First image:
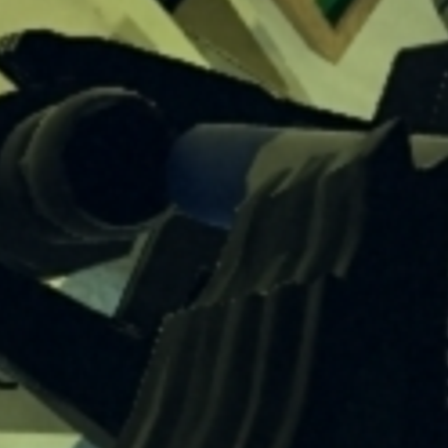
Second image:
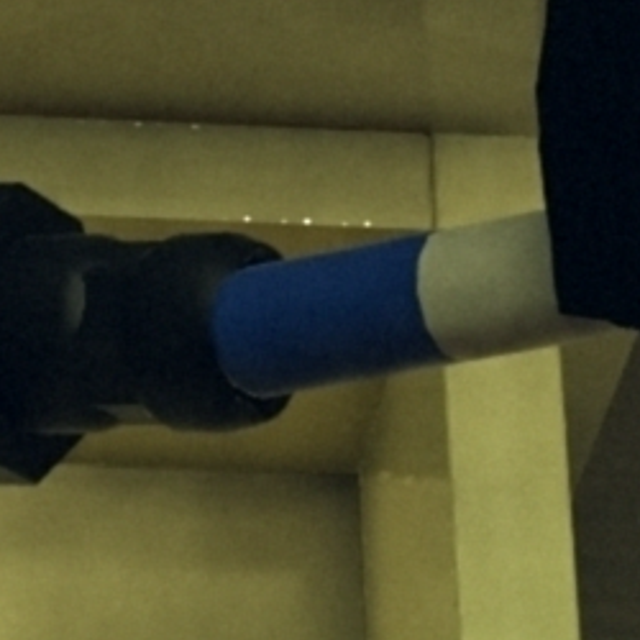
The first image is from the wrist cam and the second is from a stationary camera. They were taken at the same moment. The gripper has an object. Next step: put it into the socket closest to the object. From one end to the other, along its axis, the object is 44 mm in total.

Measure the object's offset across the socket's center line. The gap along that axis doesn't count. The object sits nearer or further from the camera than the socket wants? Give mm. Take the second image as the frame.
Nearer, 7 mm.
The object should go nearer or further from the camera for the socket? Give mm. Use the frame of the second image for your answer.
Further, 7 mm.
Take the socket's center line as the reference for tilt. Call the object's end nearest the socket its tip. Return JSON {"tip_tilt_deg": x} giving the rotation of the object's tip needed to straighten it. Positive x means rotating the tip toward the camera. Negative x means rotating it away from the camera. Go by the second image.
{"tip_tilt_deg": 3.8}
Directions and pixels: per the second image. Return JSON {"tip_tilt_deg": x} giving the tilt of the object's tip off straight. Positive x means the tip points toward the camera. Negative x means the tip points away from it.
{"tip_tilt_deg": -3.8}
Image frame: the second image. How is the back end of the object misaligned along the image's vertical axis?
Tilted up
